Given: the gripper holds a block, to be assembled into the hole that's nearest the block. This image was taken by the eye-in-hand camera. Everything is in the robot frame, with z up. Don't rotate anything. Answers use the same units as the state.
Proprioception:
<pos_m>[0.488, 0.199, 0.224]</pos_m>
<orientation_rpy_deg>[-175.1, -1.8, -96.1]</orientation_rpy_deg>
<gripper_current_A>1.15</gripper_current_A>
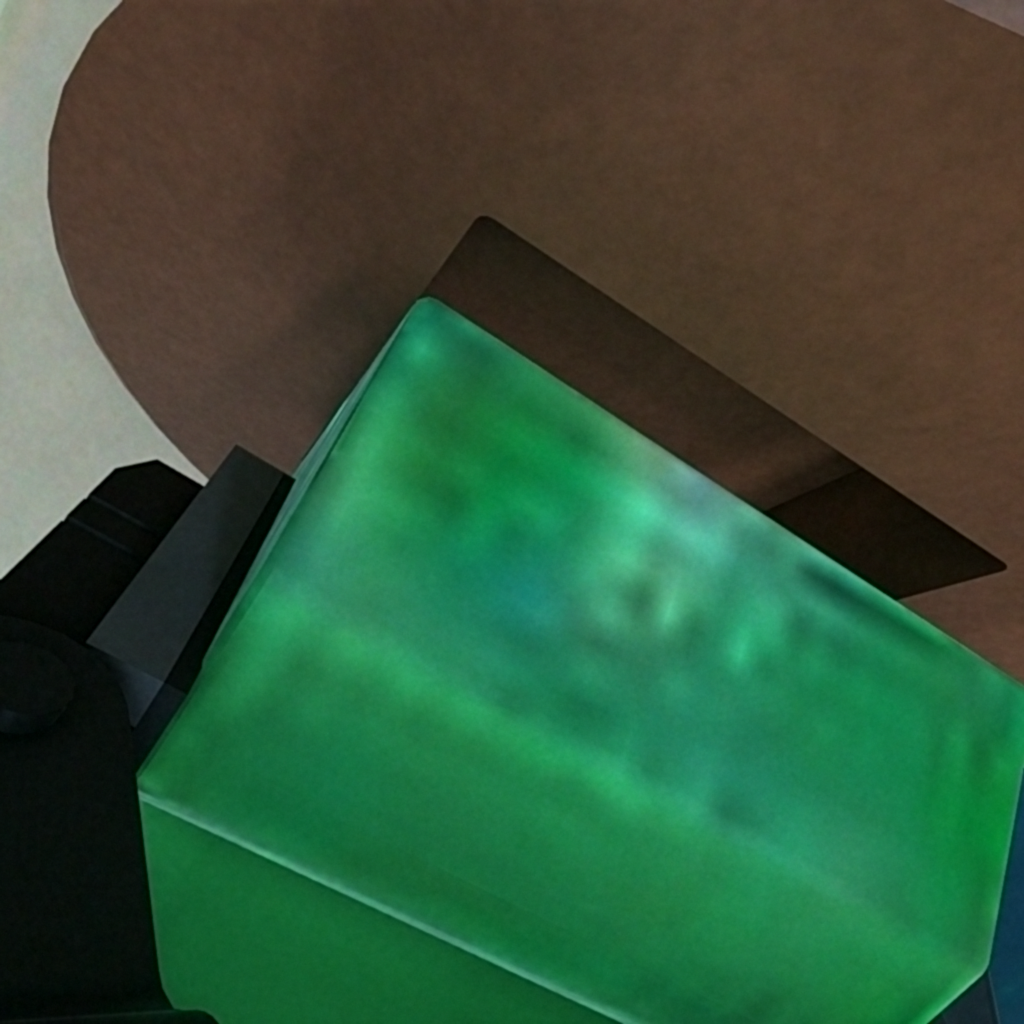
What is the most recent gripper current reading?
1.15 A

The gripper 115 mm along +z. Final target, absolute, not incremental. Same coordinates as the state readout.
[0.488, 0.199, 0.339]
